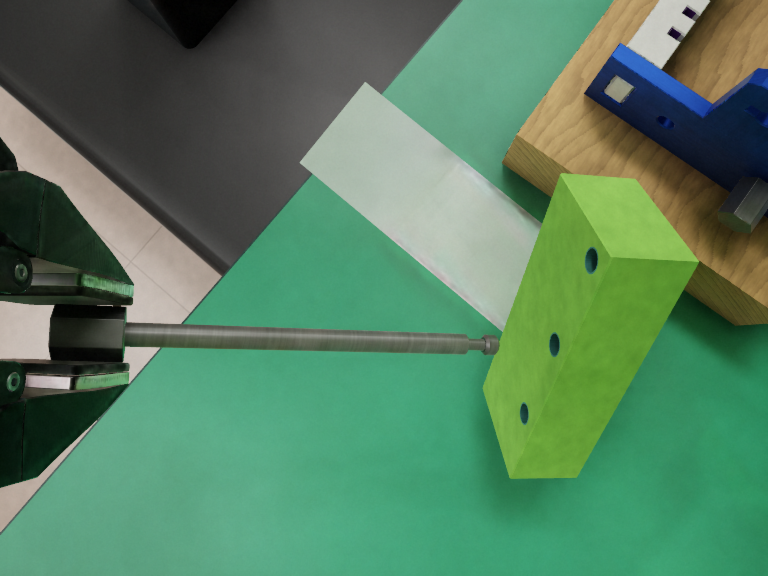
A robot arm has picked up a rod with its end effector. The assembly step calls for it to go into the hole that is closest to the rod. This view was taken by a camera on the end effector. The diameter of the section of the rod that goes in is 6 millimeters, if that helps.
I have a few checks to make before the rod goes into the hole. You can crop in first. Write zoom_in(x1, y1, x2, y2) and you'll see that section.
zoom_in(380, 210, 600, 430)
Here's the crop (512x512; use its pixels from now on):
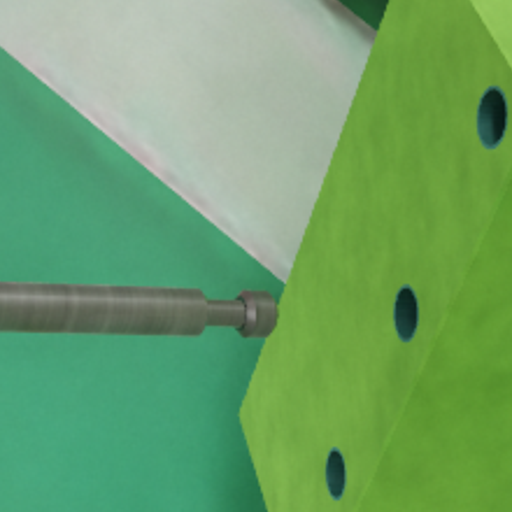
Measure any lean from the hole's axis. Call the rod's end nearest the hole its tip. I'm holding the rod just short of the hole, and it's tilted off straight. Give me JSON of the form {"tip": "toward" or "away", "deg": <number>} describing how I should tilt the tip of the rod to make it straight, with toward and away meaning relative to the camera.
{"tip": "toward", "deg": 8}
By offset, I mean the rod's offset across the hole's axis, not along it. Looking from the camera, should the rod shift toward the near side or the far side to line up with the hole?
Far side
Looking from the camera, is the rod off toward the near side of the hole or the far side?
Near side
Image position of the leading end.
[269, 314]
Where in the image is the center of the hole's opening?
[405, 313]
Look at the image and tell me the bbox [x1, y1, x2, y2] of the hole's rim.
[394, 287, 417, 339]
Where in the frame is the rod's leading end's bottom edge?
[269, 338]
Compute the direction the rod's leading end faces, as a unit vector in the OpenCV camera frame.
[0.95, 0.05, 0.32]
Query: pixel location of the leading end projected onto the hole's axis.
[265, 309]
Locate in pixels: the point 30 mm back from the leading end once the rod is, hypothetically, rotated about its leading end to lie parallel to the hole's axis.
[36, 308]
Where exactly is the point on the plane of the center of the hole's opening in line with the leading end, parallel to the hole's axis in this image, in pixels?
[411, 318]
